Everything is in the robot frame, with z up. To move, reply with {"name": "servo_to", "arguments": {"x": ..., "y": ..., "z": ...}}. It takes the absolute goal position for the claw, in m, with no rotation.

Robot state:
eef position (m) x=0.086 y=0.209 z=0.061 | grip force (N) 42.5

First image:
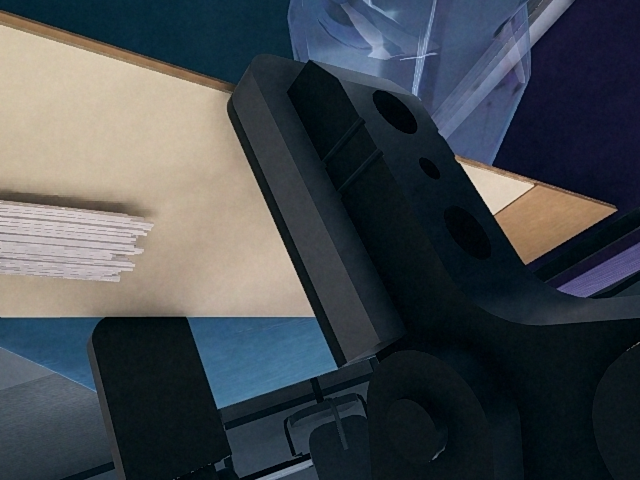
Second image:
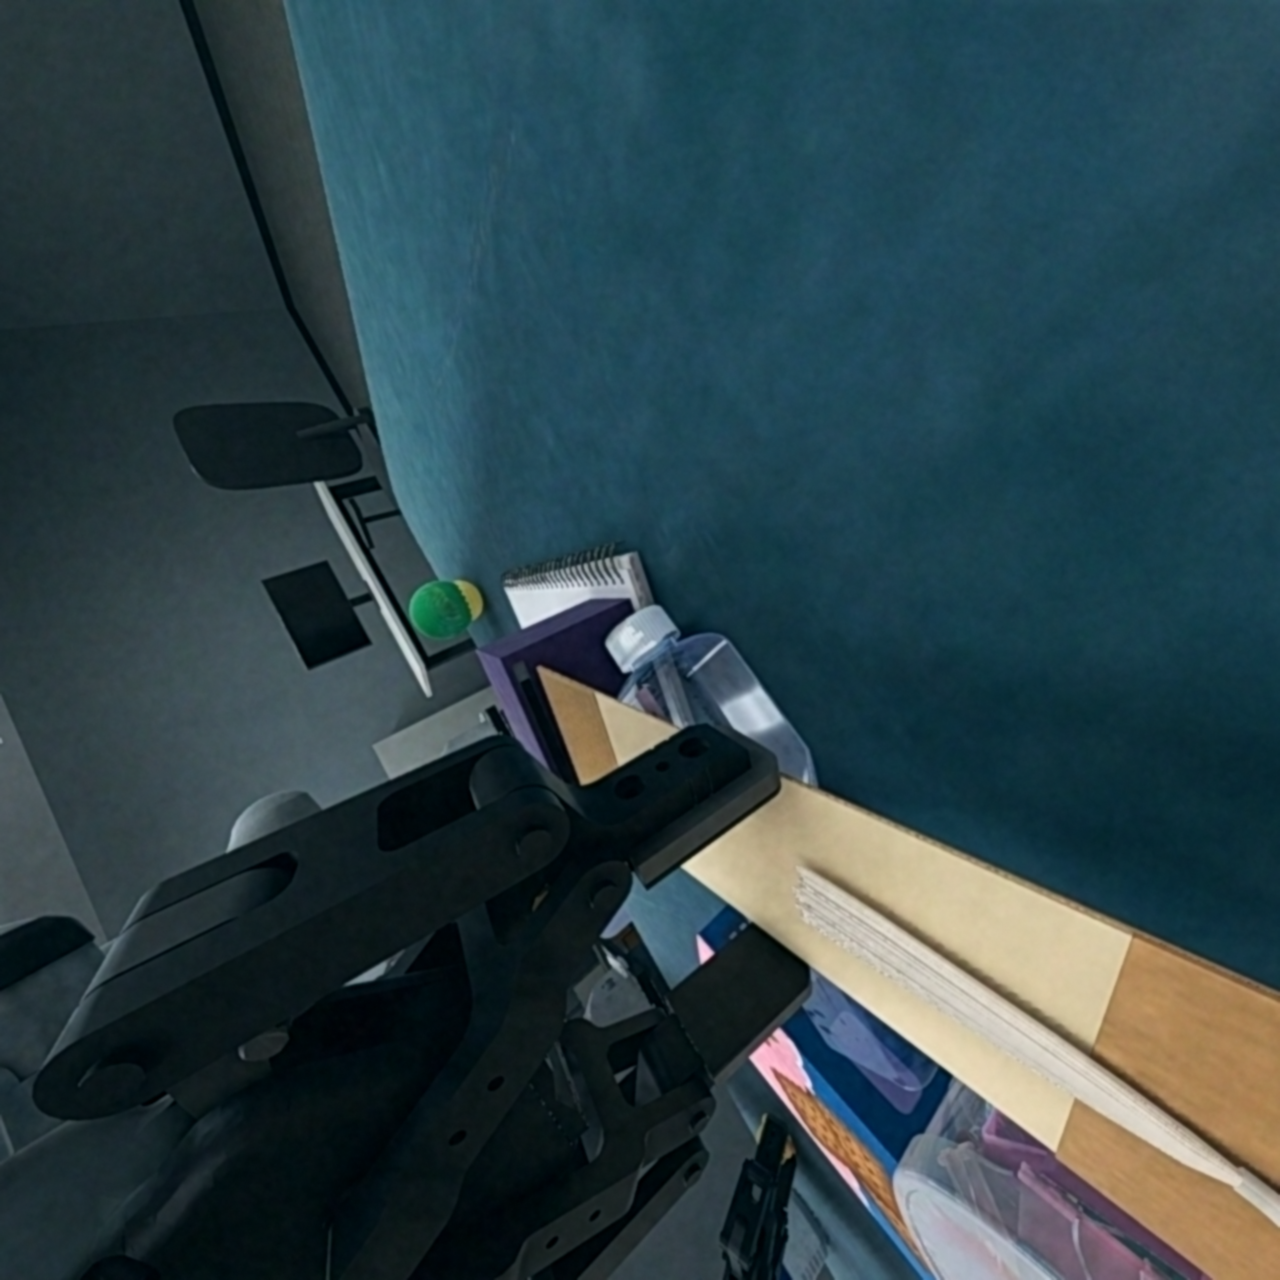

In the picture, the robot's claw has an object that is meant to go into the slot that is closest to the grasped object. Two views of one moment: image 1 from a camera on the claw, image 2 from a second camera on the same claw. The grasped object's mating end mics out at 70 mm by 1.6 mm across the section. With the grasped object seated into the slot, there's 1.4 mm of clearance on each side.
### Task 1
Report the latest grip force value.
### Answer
42.5 N

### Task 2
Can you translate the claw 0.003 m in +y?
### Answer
{"name": "servo_to", "arguments": {"x": 0.086, "y": 0.212, "z": 0.061}}
